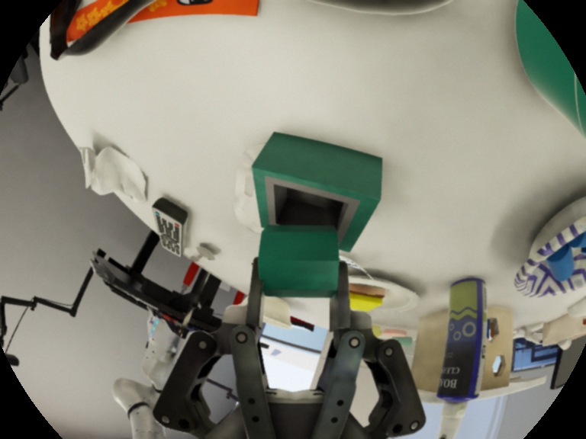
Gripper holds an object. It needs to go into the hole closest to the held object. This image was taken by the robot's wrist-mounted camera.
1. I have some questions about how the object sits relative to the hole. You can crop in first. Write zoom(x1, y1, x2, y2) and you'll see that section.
zoom(190, 140, 390, 340)
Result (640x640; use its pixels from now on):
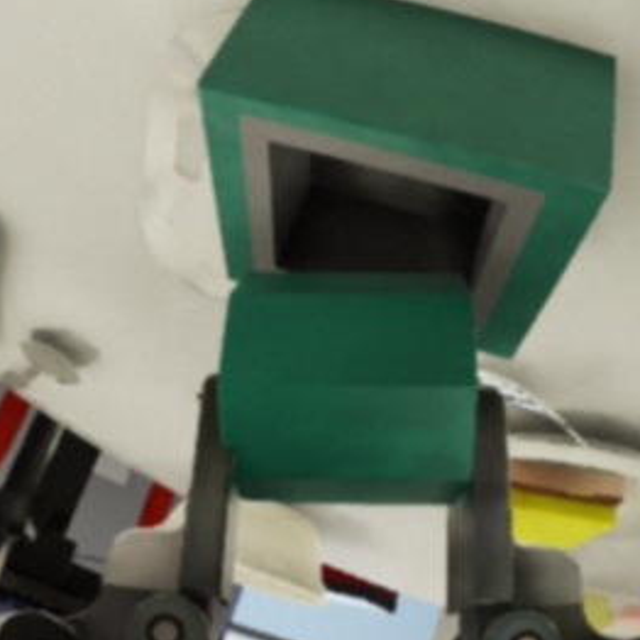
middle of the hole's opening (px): [376, 239]
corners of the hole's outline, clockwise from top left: [267, 140], [508, 203], [461, 319], [275, 267]
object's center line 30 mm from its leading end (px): [349, 442]
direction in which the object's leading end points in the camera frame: [0.05, -0.83, 0.56]
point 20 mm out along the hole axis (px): [345, 332]
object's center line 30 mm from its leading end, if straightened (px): [306, 436]
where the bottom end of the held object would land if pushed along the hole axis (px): [362, 271]
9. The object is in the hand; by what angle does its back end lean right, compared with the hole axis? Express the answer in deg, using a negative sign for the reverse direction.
14
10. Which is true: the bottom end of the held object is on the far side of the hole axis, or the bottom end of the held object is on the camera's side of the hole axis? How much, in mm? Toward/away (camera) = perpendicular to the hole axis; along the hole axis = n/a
far side, 11.9 mm
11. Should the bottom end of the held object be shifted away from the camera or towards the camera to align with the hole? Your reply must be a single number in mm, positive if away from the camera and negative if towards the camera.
-11.9
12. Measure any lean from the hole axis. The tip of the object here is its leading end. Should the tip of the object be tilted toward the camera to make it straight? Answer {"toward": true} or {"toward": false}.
{"toward": true}
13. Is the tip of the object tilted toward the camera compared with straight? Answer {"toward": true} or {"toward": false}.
{"toward": false}
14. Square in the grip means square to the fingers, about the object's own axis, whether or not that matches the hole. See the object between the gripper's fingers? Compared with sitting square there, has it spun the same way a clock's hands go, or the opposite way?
It has spun the opposite way to a clock's hands, by 7°.
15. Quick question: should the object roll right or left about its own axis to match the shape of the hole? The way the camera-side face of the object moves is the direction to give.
right
